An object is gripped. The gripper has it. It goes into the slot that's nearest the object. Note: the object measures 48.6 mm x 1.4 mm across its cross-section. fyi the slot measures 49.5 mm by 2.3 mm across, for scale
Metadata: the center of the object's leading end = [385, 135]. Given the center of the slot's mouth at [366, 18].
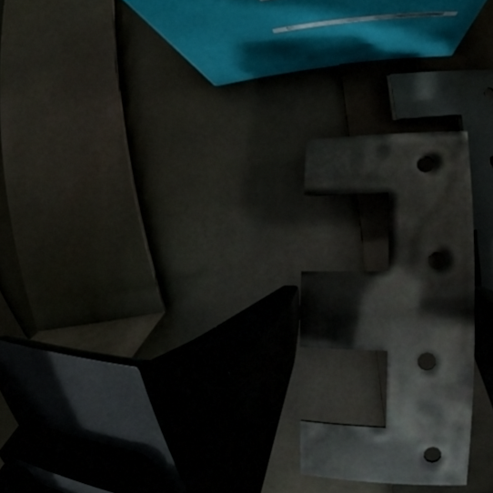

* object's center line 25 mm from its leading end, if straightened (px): [396, 218]
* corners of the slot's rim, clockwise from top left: [286, 27], [444, 12], [442, 15], [287, 30]
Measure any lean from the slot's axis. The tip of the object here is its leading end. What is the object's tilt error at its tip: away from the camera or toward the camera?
The tip is off by 13° away from the camera.
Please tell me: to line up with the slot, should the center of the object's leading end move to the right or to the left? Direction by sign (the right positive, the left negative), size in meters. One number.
-0.0002
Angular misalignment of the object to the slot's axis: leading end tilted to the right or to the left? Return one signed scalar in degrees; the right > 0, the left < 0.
7
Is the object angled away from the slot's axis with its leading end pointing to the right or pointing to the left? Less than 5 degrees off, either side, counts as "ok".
right
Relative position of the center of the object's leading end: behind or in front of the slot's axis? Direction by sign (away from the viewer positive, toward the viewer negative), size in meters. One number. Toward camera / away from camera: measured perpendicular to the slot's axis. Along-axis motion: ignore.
0.0031
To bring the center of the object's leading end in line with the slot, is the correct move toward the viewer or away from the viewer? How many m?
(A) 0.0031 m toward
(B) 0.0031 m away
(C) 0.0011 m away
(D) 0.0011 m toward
A
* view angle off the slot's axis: 62 degrees
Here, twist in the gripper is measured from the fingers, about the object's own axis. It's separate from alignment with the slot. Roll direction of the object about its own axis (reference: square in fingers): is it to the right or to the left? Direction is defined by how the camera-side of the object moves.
left
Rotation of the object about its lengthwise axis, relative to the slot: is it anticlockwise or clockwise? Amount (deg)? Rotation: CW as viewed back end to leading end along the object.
11 degrees anticlockwise
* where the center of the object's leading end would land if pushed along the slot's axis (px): [367, 22]
